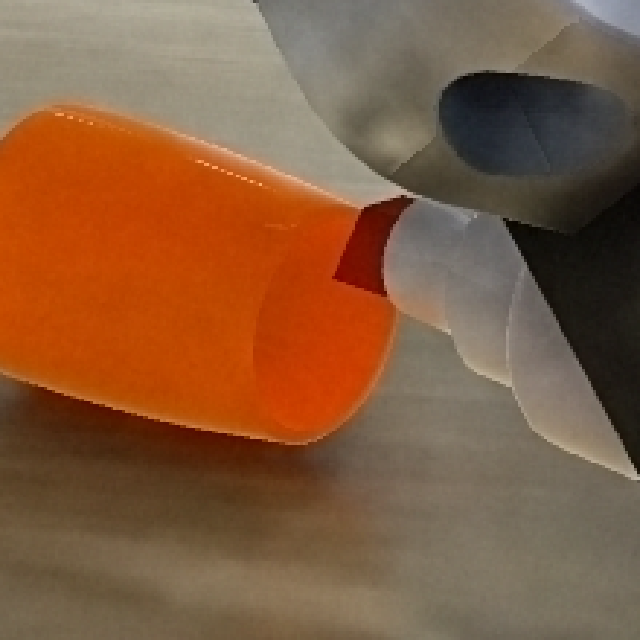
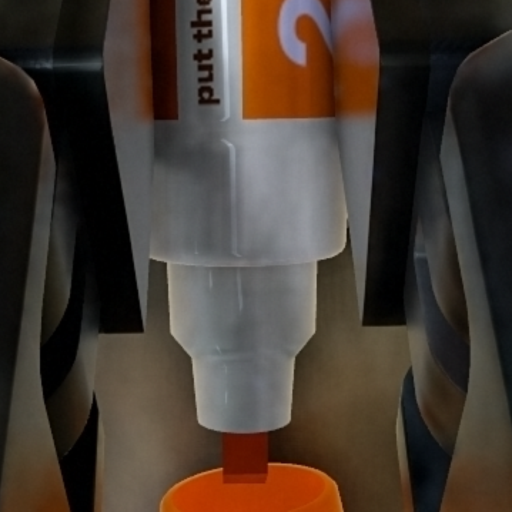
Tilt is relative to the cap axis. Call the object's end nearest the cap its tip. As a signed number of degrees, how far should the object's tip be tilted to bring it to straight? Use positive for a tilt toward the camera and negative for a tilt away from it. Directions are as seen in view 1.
+5°
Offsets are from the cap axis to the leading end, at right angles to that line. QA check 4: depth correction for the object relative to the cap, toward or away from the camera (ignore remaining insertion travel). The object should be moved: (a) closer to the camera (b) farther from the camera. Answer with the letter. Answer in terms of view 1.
b
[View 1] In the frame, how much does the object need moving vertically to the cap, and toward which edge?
4.9 mm, toward the bottom edge
